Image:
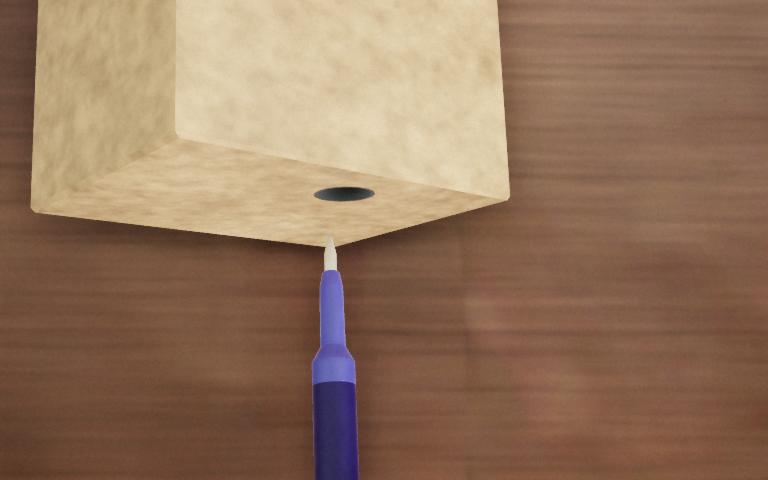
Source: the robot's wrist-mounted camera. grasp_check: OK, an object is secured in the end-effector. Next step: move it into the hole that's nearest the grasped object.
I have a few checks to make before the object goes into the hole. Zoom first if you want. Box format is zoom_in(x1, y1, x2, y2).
zoom_in(120, 110, 490, 480)
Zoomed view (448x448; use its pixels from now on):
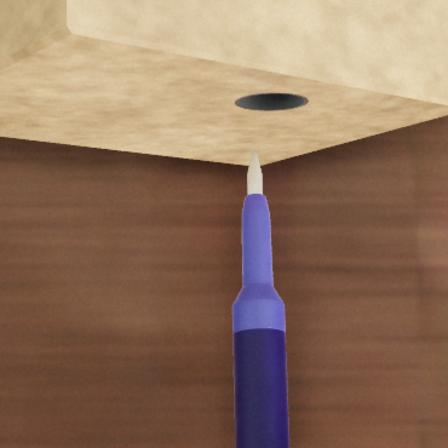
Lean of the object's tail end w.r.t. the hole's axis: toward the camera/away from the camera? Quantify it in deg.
toward, 10.9 deg
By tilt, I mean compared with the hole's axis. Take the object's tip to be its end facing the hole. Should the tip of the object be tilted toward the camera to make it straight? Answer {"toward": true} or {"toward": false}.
{"toward": true}
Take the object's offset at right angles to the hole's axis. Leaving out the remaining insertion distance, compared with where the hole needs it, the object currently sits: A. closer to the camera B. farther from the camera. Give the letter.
B
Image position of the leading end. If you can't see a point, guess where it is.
(254, 153)
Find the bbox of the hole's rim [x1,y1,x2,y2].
[238, 93, 304, 110]
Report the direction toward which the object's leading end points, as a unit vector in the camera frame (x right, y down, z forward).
[-0.05, -0.93, 0.38]
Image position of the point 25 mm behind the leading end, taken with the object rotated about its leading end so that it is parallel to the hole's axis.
(260, 387)
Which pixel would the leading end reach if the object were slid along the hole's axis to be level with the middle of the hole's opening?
(252, 108)
